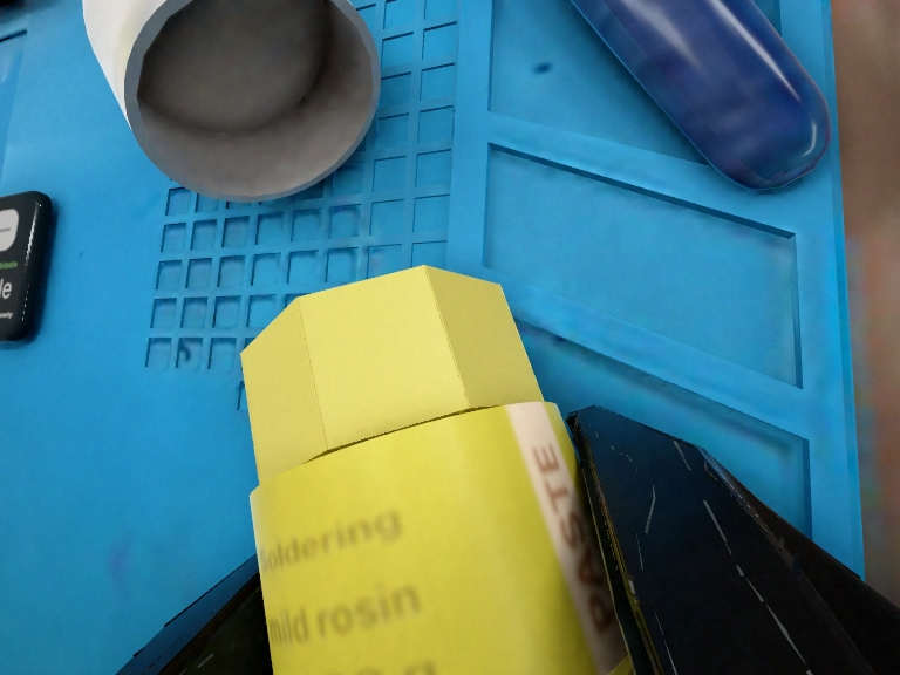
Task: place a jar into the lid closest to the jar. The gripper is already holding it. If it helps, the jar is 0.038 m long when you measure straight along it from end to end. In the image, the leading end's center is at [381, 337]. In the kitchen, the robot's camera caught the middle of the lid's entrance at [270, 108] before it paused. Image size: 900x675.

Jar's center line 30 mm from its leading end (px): [454, 615]
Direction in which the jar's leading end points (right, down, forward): [-0.29, -0.90, 0.34]
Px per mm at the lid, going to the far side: 6.4
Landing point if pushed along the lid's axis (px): [255, 127]
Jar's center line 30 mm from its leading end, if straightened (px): [525, 577]

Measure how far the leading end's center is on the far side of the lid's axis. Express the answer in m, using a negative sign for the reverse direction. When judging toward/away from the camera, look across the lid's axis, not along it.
+0.0015

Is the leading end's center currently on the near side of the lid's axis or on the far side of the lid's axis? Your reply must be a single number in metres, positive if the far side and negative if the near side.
+0.0015

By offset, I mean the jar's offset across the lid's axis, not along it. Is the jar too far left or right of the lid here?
left

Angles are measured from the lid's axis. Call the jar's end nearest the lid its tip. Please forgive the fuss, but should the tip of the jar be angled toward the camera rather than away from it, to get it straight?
Yes

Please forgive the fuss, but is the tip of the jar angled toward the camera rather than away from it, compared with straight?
No

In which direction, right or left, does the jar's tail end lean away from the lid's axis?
Left
